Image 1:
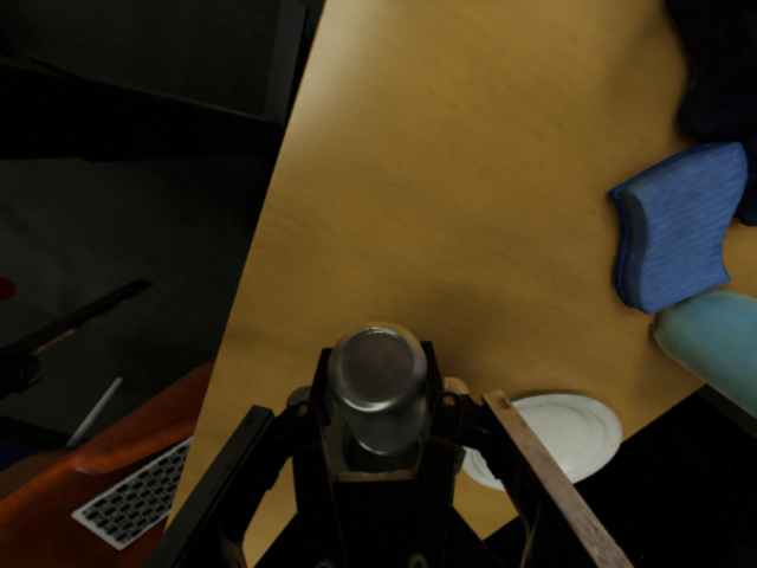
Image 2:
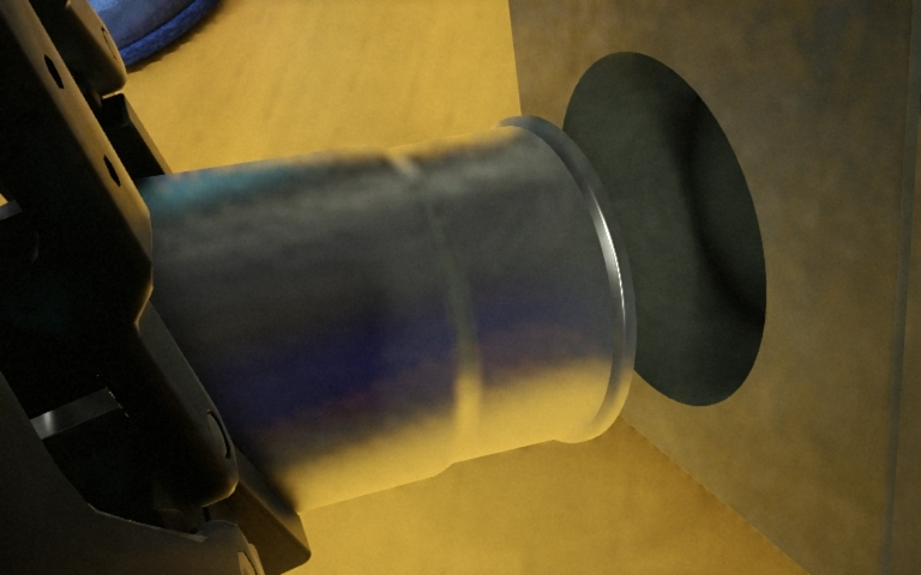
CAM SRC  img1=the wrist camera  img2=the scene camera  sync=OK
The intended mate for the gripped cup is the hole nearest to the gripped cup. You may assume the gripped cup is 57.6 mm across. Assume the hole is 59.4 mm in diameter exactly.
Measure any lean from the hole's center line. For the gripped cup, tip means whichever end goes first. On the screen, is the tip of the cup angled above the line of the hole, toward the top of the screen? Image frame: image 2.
No

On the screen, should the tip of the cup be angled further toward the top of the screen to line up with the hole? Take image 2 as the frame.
Yes

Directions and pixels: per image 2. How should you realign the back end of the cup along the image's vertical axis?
Tilt it down

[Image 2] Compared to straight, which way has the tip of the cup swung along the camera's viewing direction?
Away from the camera

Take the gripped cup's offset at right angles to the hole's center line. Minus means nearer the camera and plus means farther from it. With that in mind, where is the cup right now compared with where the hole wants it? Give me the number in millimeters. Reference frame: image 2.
+14.4 mm

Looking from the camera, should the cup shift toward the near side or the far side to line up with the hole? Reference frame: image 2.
Near side

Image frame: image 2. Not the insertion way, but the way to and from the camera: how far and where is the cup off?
14.4 mm too far from the camera

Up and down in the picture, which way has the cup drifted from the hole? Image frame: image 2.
Down

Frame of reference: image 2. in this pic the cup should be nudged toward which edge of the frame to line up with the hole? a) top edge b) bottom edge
a
